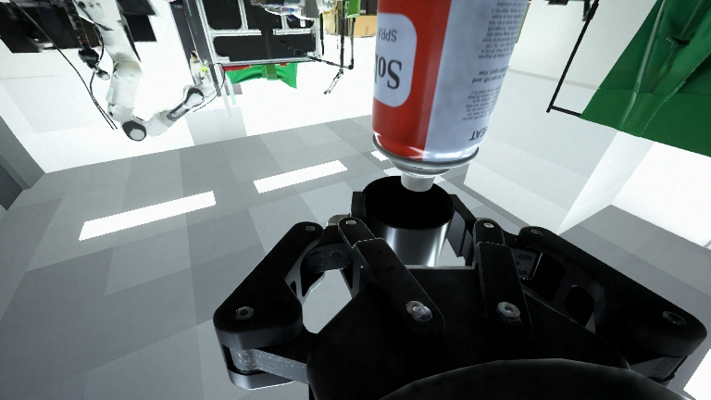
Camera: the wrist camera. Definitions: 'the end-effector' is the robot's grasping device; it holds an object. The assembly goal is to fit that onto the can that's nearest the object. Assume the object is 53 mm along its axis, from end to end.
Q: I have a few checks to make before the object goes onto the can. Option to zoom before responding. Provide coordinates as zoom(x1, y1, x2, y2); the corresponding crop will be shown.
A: zoom(340, 130, 480, 270)
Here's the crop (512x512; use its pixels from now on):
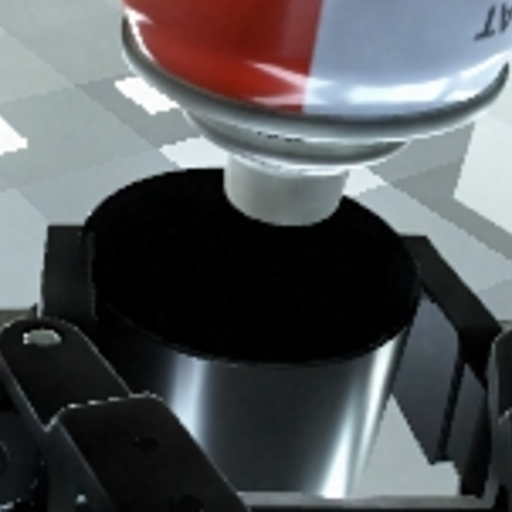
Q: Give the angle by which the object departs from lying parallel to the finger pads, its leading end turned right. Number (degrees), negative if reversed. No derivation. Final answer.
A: 0
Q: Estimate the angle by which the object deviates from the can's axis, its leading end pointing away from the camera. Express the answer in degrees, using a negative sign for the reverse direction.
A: 0
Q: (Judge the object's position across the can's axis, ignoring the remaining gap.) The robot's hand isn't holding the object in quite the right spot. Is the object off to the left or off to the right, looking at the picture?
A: It's off to the left.
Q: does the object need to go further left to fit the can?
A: no
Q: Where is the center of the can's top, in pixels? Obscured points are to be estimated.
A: [281, 197]
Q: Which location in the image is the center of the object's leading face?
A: [246, 252]
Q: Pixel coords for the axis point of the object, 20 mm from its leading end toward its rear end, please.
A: [230, 349]
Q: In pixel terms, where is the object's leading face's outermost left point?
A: [81, 226]
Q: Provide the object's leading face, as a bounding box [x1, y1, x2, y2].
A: [77, 166, 422, 367]
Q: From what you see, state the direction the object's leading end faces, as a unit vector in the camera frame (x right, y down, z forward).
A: [0.02, -0.81, -0.59]
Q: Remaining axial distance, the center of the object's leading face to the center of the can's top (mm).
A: 10.8 mm
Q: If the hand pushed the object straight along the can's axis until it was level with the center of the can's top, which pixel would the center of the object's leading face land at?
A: [255, 194]
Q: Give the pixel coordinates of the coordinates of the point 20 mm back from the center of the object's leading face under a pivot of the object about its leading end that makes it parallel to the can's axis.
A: [231, 348]
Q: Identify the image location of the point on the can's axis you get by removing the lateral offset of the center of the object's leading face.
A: [270, 255]
